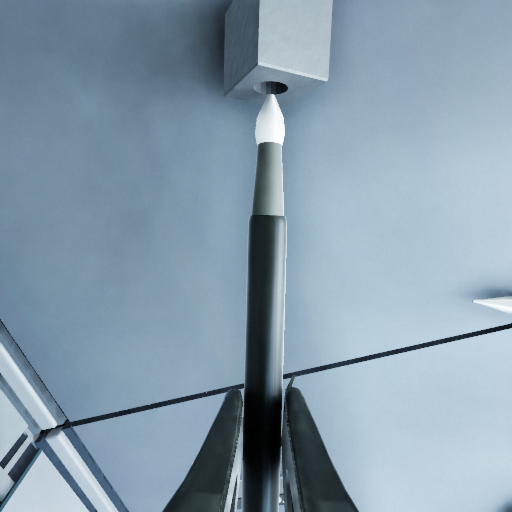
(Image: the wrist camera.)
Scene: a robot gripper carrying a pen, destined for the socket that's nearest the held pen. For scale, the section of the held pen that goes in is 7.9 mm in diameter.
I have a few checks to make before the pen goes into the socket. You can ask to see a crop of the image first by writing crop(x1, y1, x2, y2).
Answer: crop(190, 70, 370, 250)
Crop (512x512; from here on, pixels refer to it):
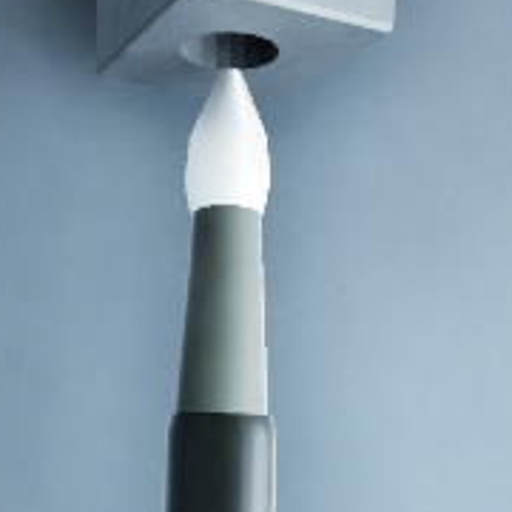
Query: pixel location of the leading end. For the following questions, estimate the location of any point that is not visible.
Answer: (230,73)
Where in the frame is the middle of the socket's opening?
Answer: (230,52)
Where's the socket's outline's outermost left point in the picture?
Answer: (180,51)
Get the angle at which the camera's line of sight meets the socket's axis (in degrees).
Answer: 70°
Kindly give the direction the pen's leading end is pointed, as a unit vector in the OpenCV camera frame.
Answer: [0.02, -1.00, -0.06]
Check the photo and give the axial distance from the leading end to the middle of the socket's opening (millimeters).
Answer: 2.0 mm
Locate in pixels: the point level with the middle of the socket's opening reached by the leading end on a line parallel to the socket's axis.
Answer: (230,51)
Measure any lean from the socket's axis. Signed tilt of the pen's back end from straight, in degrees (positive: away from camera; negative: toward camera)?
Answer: -4°
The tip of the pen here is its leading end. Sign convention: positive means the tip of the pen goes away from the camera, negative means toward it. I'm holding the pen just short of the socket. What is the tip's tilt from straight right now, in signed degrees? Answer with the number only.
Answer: 4
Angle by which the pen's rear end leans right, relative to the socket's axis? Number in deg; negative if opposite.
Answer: +1
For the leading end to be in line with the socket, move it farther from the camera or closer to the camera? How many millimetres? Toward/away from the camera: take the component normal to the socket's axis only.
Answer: farther, 0.2 mm
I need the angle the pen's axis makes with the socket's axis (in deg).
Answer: 4°
